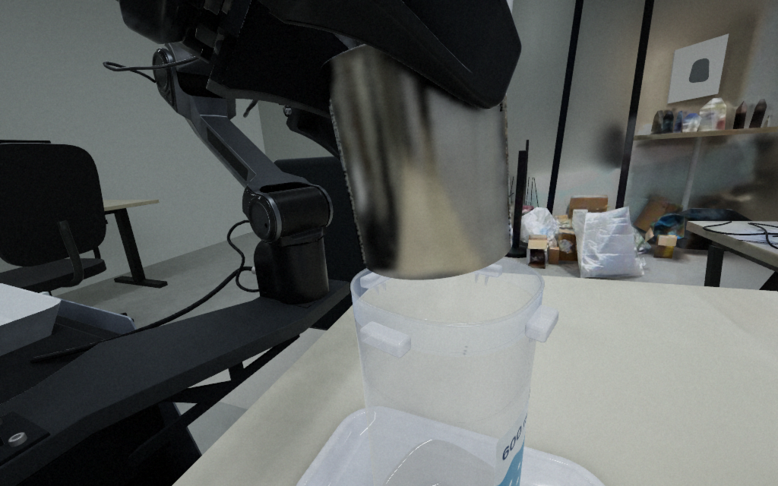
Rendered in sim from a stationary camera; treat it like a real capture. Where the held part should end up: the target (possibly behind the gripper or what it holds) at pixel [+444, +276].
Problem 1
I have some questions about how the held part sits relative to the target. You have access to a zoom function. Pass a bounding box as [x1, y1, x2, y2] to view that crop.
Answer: [270, 30, 660, 420]
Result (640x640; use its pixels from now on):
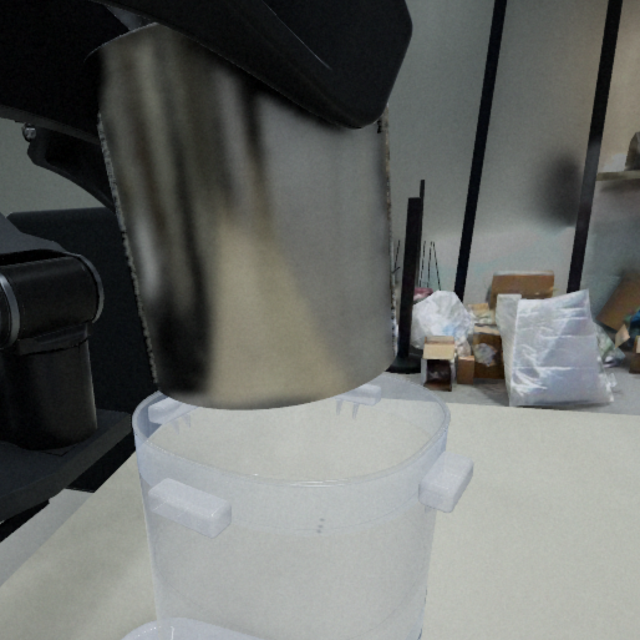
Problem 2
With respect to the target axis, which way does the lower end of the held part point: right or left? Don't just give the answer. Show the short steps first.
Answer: Lower end at (268, 352)
50 mm back along its center line: (245, 171)
If it were straight, that would be at (265, 169)
The difference has a component of 19.0 px left
At about 3.88 px/mm, that's 19.0 / 3.88 = 4.9 mm
Its top leans asin(4.9 / 50) = 6° that way, so its lower end points right
=> Right
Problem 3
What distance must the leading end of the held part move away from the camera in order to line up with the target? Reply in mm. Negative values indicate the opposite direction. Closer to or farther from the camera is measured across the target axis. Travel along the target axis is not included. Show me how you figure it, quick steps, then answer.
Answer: Lower end at (268, 352), target at (285, 404)
Gap along the axis ≈ 10.9 mm
Pushed straight in, it lands at (269, 388)
Its miss has a component of 16.3 px farther from the camera
Scale that way ≈ 1.27 px/mm
Offset = 16.3 / 1.27 = 12.8 mm
=> -12.8
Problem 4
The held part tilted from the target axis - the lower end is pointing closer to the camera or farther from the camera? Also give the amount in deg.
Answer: Farther, 6°
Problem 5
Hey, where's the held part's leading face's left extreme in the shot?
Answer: (153, 364)
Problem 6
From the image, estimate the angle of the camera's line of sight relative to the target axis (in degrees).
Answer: 68°
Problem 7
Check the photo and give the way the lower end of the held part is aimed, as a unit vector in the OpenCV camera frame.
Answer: [0.17, 0.93, 0.34]
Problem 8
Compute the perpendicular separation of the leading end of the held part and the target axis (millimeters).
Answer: 13.6 mm
